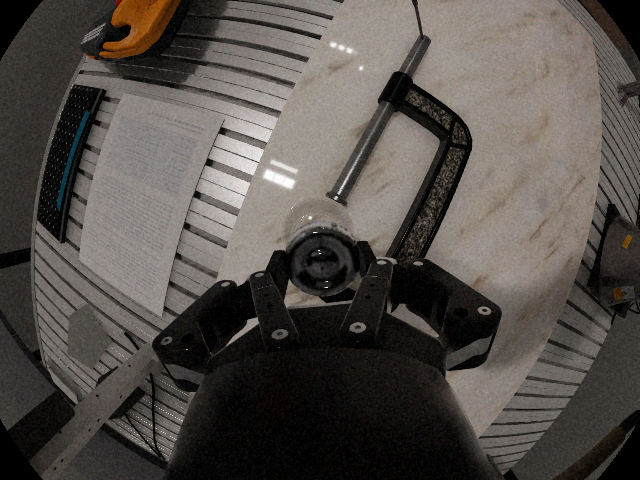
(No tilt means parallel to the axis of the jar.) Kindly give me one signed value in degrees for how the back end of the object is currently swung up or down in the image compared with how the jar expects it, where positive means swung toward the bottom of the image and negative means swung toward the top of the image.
+11°
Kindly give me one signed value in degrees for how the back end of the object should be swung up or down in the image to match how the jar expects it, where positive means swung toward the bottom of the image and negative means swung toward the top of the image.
-11°
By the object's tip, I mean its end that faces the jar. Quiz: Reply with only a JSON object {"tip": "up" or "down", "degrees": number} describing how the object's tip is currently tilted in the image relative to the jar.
{"tip": "up", "degrees": 11}
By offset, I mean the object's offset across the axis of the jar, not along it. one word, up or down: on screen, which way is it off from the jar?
down
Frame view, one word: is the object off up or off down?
down
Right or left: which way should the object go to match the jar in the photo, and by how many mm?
Left, 3.4 mm
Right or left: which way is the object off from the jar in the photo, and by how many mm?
Right, 3.4 mm
